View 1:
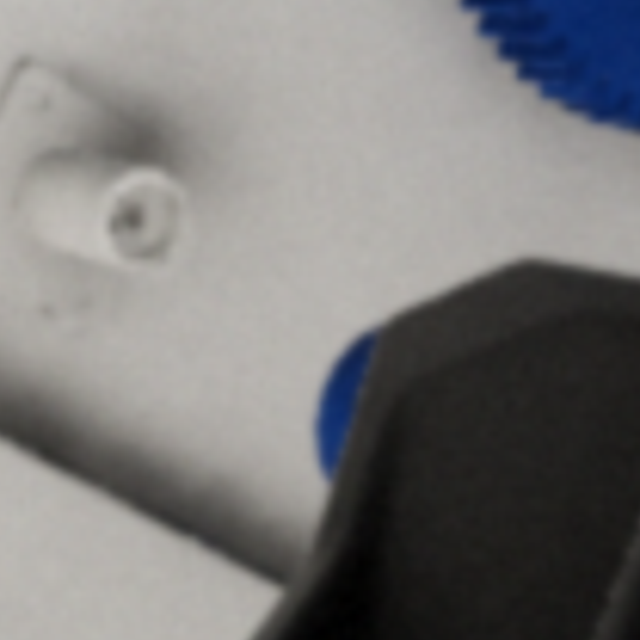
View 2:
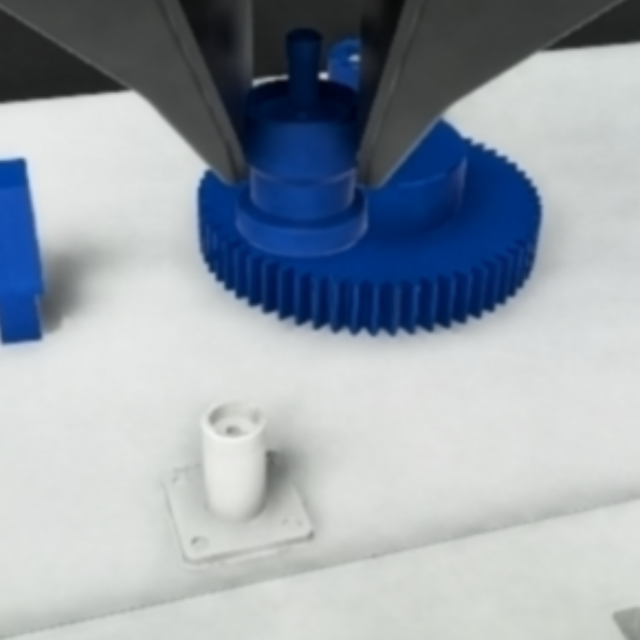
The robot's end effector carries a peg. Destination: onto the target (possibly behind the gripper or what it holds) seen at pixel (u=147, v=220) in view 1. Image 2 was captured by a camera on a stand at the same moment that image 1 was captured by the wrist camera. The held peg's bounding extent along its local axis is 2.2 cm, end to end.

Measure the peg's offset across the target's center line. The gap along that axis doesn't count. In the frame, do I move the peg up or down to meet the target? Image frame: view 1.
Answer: up

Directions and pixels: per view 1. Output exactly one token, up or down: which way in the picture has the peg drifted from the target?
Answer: down

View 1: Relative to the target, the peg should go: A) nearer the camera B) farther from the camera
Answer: A

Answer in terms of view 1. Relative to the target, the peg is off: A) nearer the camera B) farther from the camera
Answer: B

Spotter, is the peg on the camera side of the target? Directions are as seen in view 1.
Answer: No
